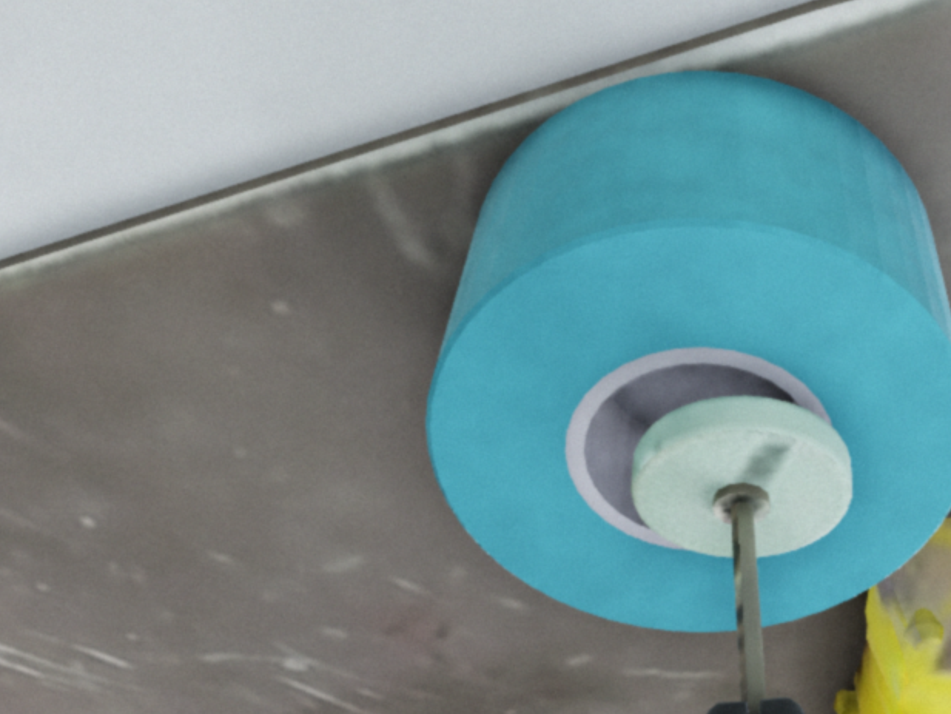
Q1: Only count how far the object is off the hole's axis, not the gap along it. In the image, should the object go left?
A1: Yes
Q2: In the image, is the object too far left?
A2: No
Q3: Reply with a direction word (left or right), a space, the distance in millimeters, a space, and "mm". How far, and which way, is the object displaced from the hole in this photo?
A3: right 4 mm
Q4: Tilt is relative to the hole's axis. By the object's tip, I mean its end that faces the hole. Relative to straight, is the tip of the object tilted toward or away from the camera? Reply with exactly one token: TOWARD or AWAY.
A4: TOWARD
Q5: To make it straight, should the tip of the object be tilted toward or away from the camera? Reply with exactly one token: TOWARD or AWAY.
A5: AWAY
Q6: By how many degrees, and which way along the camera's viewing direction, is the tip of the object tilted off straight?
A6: 11° toward the camera
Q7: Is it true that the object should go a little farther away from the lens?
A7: Yes
